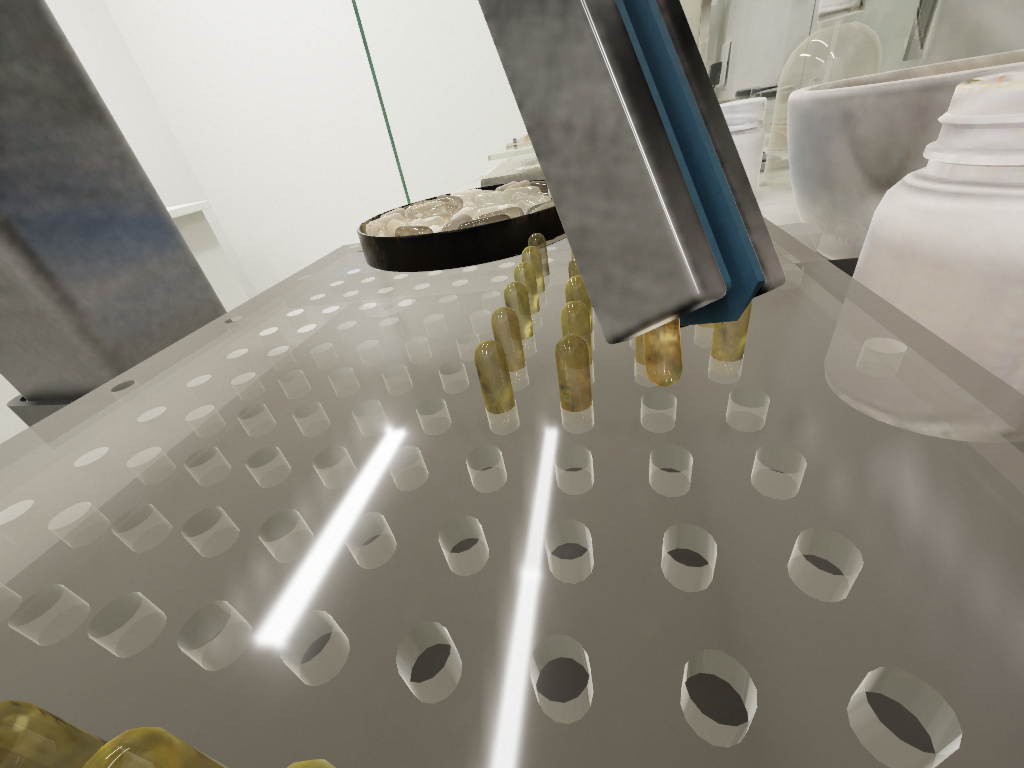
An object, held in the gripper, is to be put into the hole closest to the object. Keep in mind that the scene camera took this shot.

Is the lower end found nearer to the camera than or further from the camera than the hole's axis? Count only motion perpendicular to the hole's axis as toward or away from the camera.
Nearer

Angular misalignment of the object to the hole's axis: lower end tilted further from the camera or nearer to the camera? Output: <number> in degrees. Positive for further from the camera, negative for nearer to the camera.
-22
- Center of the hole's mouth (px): x=658, y=399
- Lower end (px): x=665, y=386
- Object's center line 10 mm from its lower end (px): x=661, y=331
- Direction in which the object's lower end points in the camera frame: [0.14, 0.98, 0.17]
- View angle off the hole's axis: 54°
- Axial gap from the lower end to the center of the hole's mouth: 4 mm
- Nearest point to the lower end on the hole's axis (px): x=659, y=382
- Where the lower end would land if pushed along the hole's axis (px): x=664, y=404
